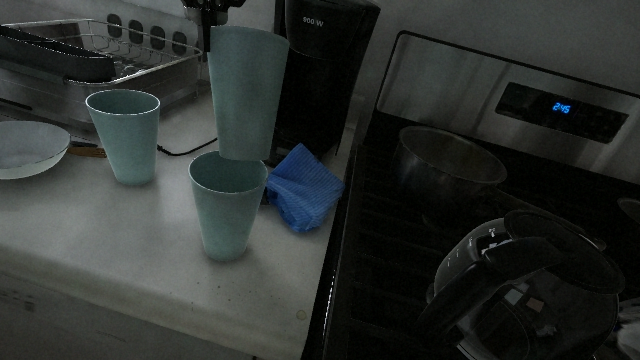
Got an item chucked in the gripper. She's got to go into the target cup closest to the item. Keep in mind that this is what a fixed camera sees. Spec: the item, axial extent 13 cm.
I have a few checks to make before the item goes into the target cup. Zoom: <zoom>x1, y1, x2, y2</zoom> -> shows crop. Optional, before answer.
<zoom>80, 0, 350, 270</zoom>
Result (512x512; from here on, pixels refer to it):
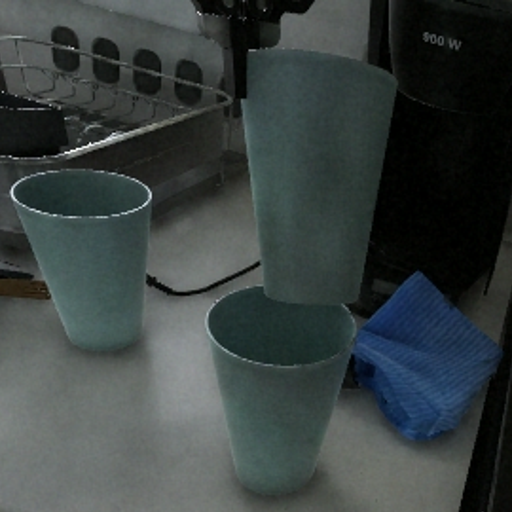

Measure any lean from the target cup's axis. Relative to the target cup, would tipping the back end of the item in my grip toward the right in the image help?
Yes

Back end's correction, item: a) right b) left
a

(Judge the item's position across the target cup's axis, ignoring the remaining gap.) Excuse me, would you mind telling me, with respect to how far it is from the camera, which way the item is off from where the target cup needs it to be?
Too far from the camera

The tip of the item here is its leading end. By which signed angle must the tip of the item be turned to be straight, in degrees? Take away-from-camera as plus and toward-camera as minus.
+23.9°

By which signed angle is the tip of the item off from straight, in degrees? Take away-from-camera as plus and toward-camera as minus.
-23.9°

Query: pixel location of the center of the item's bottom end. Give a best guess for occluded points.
(312, 298)

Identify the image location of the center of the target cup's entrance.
(284, 321)

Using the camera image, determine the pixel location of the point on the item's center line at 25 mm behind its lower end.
(313, 257)

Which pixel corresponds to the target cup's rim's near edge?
(279, 365)

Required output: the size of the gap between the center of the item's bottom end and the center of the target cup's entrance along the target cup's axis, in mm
13.4 mm

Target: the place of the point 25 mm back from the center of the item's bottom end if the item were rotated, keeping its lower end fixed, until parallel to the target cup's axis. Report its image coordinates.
(315, 262)

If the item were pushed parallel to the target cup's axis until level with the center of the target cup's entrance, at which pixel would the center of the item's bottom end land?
(310, 316)
